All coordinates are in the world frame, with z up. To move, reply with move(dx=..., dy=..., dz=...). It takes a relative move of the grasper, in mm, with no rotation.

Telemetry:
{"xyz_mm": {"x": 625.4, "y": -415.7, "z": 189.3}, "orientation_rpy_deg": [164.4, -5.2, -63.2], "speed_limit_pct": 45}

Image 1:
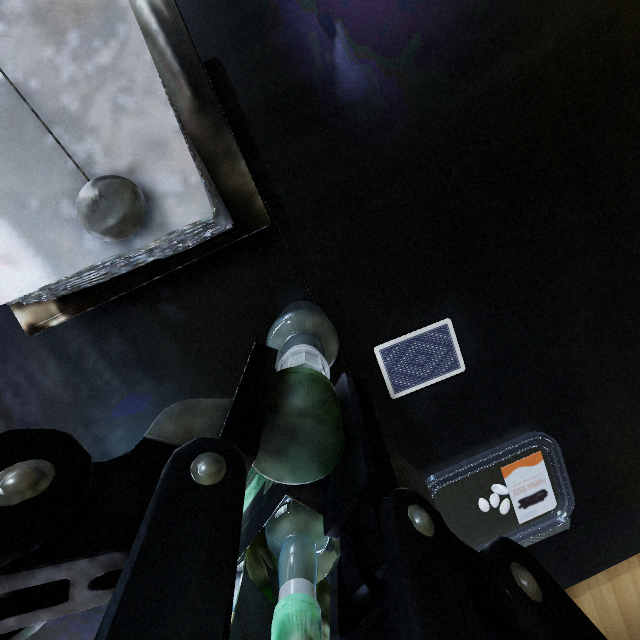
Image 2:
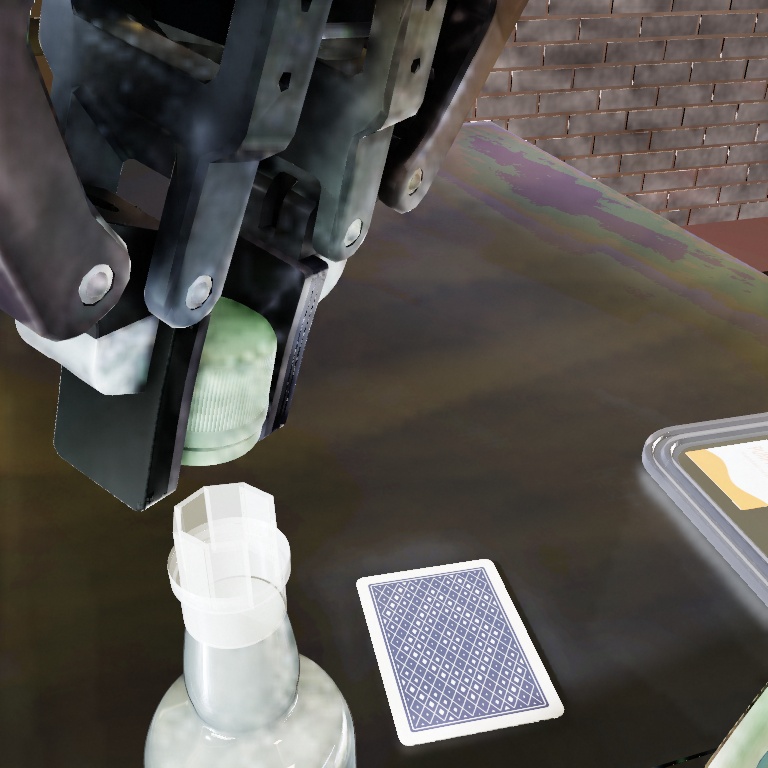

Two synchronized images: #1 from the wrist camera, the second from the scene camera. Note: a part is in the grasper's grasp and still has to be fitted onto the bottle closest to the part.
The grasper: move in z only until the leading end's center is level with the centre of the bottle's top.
move(dx=0.0, dy=0.0, dz=-21.9)

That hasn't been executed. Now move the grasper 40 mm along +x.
move(dx=40.0, dy=0.0, dz=0.0)
